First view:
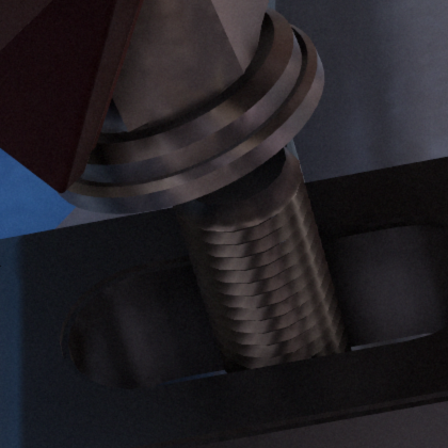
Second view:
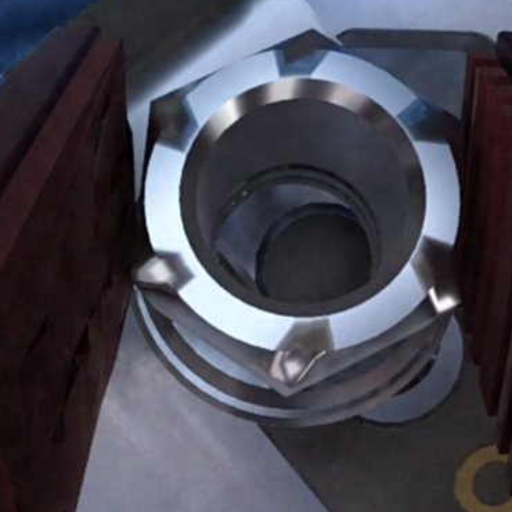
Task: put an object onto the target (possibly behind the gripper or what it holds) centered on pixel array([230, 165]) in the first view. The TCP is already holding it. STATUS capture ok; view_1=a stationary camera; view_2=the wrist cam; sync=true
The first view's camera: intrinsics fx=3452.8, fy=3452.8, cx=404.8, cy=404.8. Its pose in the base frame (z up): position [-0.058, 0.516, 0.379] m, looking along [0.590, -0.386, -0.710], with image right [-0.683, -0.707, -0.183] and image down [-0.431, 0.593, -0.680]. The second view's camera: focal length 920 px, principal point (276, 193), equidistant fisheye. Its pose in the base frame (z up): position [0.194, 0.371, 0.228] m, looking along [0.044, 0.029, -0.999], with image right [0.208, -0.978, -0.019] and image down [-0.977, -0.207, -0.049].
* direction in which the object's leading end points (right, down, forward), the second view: [-0.01, 0.26, 0.97]

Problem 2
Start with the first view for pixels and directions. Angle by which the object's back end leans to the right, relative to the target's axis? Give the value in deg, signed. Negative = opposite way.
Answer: -7

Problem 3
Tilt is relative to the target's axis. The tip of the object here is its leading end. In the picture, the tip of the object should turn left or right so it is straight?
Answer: left
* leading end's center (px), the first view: (186, 121)

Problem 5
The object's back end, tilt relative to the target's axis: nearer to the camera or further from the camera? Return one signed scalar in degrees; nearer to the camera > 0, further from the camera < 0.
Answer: -10

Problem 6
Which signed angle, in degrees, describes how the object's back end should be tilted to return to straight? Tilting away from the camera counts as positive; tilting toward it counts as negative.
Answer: -10°
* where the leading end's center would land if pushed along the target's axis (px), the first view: (204, 180)
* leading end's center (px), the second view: (293, 260)

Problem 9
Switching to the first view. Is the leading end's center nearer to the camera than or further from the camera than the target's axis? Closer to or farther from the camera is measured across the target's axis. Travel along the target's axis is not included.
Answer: nearer

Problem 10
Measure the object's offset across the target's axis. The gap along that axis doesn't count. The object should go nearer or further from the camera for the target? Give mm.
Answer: Further, 1.1 mm.
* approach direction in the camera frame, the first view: [0.18, 0.68, 0.71]
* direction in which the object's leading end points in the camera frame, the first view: [0.33, 0.75, 0.58]
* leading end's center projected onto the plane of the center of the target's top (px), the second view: (293, 258)
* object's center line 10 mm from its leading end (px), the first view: (151, 46)
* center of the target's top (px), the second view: (323, 270)
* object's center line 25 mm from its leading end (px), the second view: (303, 193)

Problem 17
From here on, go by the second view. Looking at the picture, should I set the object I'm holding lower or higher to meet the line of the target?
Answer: lower
